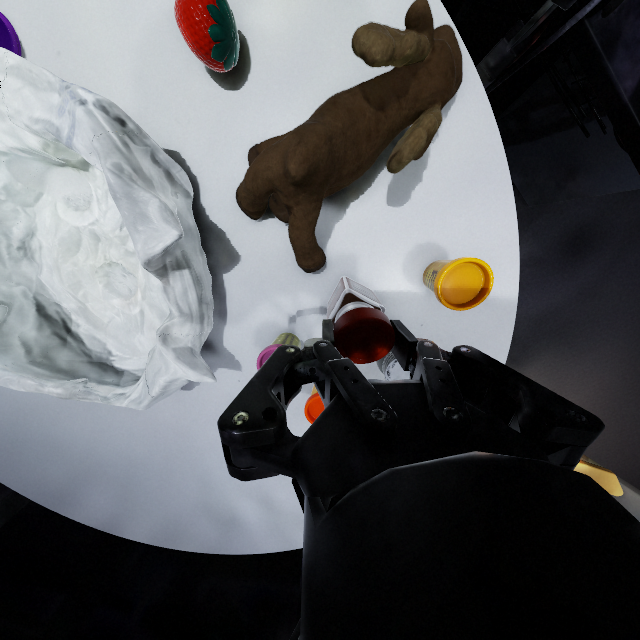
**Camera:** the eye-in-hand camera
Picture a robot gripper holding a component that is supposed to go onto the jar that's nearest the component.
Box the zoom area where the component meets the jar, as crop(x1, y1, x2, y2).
crop(320, 290, 420, 390)
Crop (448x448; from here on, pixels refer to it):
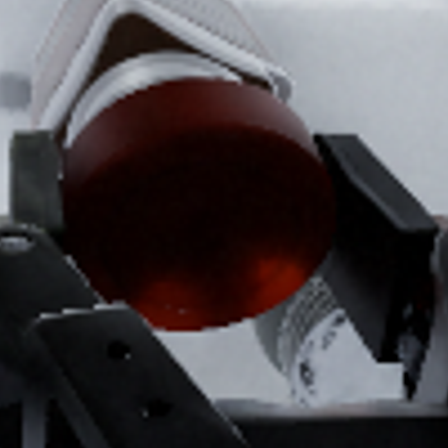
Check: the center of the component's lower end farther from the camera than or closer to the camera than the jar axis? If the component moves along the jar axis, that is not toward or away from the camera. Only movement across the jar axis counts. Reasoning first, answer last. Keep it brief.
Leading end at (185, 185), jar at (174, 178)
Gap along the axis ≈ 7.7 mm
Pushed straight on, it lands at (179, 168)
Its miss has a component of 8.3 px closer to the camera
Scale that way ≈ 5.19 px/mm
Offset = 8.3 / 5.19 = 1.6 mm
So: closer
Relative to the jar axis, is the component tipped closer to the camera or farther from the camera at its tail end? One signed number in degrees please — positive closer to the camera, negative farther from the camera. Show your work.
If it were straight, the component would be seen about 24° from end-on
It's seen about 40° from end-on
Its tail end leans 40 - 24 = 16° farther from the camera, so its leading end points closer to the camera
So: -16
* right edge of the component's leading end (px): (316, 151)
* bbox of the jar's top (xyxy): [67, 75, 282, 273]
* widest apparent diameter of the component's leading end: 265 px
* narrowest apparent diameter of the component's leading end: 199 px
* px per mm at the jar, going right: 5.7
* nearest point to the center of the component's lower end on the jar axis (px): (178, 196)
